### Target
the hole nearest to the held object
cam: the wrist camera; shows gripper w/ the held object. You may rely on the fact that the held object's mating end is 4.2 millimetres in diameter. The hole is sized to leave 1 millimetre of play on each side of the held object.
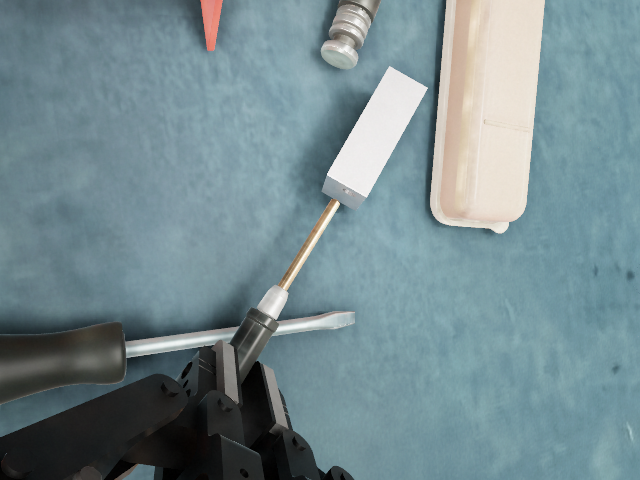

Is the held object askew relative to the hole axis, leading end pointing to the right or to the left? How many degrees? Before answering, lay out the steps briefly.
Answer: Leading end at (336, 199)
50 mm back along its center line: (274, 301)
If it were straight, that would be at (277, 303)
The difference has a component of 4.4 px to the left
At about 2.48 px/mm, that's 4.4 / 2.48 = 1.8 mm
Its rear end leans asin(1.8 / 50) = 2° that way, so its leading end points to the right
Answer: Right, 2°

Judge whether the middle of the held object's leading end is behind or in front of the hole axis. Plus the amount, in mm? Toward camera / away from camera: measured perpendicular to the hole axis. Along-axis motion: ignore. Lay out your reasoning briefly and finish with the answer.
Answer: Leading end at (336, 199), hole at (349, 192)
Gap along the axis ≈ 4.1 mm
Pushed straight in, it lands at (341, 191)
Its miss has a component of 3.0 px away from the viewer
Scale that way ≈ 0.62 px/mm
Offset = 3.0 / 0.62 = 4.8 mm
Answer: Behind, 4.8 mm

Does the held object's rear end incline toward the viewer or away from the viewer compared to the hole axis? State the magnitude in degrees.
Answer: Toward, 5°

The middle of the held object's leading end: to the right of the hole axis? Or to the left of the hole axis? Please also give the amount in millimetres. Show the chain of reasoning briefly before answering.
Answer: Leading end at (336, 199), hole at (349, 192)
Gap along the axis ≈ 4.1 mm
Pushed straight in, it lands at (341, 191)
Its miss has a component of 7.4 px to the left
Scale that way ≈ 2.38 px/mm
Offset = 7.4 / 2.38 = 3.1 mm
Answer: Left, 3.1 mm
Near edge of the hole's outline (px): (350, 191)
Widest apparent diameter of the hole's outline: 15 px
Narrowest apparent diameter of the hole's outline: 4 px
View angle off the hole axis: 75°
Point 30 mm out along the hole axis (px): (313, 255)
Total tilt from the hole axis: 6°
